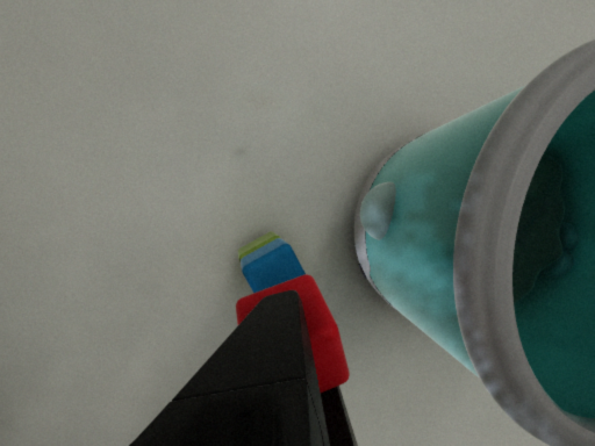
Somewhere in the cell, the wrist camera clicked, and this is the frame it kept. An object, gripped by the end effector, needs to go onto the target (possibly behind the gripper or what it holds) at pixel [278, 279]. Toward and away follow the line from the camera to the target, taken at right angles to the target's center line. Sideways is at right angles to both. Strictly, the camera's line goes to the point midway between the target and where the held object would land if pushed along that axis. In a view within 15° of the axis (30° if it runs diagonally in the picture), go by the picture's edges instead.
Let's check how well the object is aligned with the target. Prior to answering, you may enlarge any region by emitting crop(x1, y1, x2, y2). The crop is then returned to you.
crop(180, 200, 340, 360)
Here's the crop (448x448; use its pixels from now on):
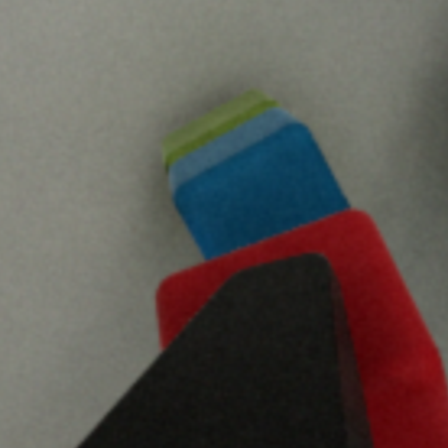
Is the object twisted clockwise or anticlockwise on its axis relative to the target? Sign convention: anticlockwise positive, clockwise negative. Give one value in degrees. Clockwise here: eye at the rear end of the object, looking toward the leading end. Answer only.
-8
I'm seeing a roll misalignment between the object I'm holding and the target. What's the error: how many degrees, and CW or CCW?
8° CW
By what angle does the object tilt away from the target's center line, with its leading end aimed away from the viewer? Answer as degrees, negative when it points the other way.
-21
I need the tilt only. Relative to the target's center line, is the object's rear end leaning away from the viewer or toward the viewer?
away
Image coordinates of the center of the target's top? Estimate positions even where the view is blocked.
(274, 223)
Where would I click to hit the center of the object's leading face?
(284, 306)
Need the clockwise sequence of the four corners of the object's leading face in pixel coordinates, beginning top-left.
(150, 273), (361, 195), (400, 335), (214, 407)
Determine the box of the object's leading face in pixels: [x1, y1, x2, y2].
[150, 195, 400, 407]
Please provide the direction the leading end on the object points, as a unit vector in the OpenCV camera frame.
[-0.25, -0.45, 0.86]
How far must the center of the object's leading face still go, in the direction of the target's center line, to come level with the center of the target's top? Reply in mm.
38 mm
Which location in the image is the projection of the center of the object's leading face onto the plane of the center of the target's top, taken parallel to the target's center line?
(245, 226)
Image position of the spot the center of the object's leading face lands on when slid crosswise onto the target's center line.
(323, 302)
